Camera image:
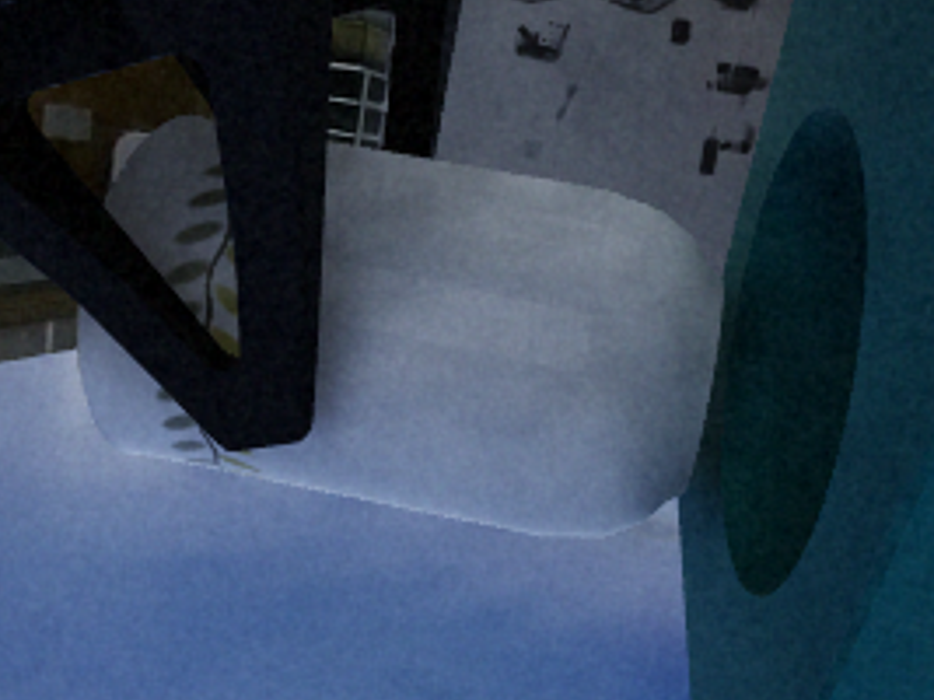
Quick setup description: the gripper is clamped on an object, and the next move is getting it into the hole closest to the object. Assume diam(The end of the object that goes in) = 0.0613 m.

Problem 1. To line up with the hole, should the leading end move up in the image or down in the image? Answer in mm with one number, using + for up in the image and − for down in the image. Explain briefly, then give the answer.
Leading end at [699, 385], hole at [778, 349]
Gap along the axis ≈ 2.6 mm
Pushed straight in, it lands at [714, 388]
Its miss has a component of 47.1 px down in the image
Scale that way ≈ 6.55 px/mm
Offset = 47.1 / 6.55 = 7.2 mm
=> 7.2
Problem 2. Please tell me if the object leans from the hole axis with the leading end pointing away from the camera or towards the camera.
towards
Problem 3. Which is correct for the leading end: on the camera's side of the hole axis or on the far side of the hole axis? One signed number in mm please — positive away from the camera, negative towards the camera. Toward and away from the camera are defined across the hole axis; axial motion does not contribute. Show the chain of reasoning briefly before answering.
Leading end at [699, 385], hole at [778, 349]
Gap along the axis ≈ 2.6 mm
Pushed straight in, it lands at [714, 388]
Its miss has a component of 56.7 px away from the camera
Scale that way ≈ 1.41 px/mm
Offset = 56.7 / 1.41 = 40.2 mm
=> 40.2
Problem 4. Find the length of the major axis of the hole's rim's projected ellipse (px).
495 px
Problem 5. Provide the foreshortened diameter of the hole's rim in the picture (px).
126 px
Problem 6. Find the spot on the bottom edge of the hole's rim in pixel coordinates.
[744, 589]
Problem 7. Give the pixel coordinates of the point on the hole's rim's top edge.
[812, 111]
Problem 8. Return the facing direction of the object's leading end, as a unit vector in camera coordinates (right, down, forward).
[0.97, 0.18, -0.14]
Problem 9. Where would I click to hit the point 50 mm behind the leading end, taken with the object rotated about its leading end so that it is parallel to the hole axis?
[415, 343]
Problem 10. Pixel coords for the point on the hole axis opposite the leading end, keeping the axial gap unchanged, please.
[758, 346]
